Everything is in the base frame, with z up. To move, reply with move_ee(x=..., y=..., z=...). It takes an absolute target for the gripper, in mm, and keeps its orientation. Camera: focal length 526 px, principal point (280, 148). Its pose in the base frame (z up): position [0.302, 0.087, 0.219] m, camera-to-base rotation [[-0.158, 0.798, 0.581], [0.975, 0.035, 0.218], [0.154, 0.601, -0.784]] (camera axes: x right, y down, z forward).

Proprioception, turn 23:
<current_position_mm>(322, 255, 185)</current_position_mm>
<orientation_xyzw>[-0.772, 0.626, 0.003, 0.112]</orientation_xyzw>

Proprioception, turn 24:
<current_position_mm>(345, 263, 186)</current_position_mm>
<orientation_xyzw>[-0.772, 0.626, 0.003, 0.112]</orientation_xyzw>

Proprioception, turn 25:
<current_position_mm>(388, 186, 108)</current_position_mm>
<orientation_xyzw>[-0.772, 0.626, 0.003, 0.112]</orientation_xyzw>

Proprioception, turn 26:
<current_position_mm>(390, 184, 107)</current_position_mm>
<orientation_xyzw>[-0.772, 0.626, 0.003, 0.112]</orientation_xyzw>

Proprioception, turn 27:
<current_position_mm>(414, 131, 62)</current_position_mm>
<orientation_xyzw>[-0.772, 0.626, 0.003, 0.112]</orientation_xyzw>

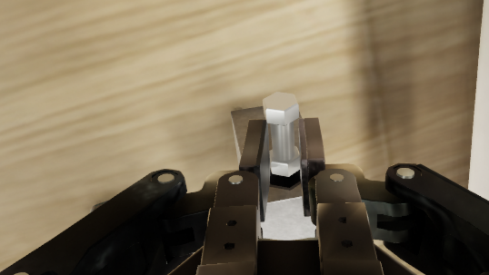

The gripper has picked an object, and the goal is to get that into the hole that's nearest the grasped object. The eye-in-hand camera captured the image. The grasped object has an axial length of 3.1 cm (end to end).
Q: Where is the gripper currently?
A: (414, 131, 62)

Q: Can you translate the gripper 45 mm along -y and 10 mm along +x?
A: move_ee(x=424, y=86, z=62)

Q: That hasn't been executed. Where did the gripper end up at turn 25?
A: (388, 186, 108)

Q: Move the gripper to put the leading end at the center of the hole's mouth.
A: move_ee(x=424, y=134, z=55)
